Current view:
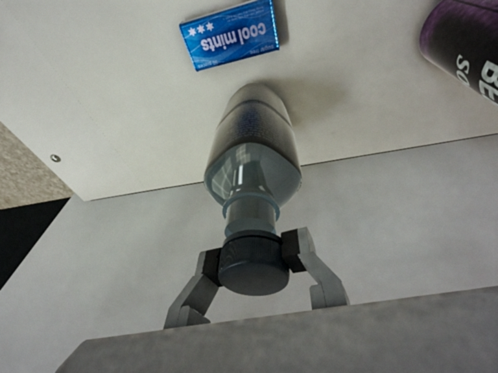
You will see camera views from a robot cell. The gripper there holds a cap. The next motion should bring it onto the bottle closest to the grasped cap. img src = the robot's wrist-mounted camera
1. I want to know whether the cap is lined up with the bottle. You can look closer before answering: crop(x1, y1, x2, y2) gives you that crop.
crop(200, 170, 320, 290)
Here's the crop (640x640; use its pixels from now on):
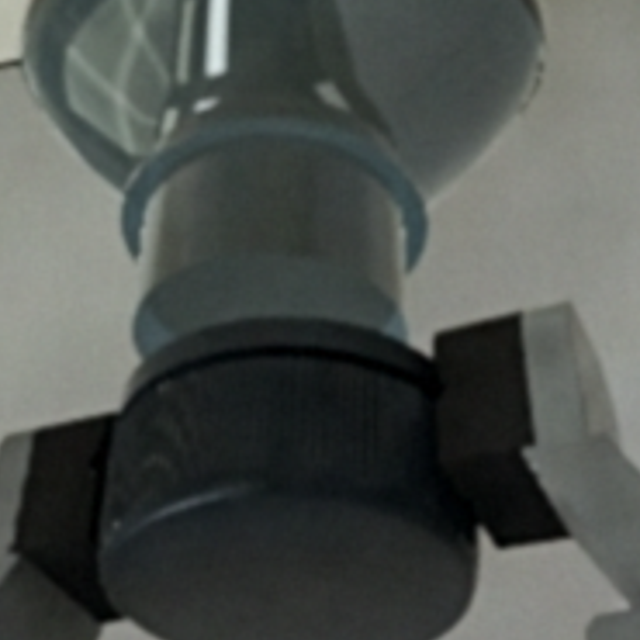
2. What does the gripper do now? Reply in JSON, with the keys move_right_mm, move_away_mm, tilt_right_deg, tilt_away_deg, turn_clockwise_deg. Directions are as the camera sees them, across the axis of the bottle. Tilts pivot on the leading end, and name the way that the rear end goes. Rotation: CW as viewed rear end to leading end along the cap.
{"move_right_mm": -3.0, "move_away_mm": 1.5, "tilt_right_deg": 1, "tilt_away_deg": 2, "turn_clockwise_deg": 0}
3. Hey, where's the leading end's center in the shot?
(293, 427)
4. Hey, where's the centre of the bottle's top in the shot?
(269, 340)
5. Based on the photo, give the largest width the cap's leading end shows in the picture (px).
356 px
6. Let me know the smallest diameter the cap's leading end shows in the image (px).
202 px
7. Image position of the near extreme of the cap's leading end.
(297, 316)
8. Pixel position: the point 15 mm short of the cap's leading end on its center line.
(289, 555)
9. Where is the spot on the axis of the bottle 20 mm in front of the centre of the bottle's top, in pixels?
(263, 497)
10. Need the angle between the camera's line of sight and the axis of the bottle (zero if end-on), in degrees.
55°
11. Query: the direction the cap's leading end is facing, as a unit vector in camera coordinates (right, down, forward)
[0.05, -0.67, 0.74]
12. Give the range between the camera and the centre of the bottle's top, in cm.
15.7 cm
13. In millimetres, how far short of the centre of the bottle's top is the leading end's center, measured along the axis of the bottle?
12.4 mm
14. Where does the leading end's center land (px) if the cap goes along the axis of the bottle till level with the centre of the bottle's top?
(295, 333)
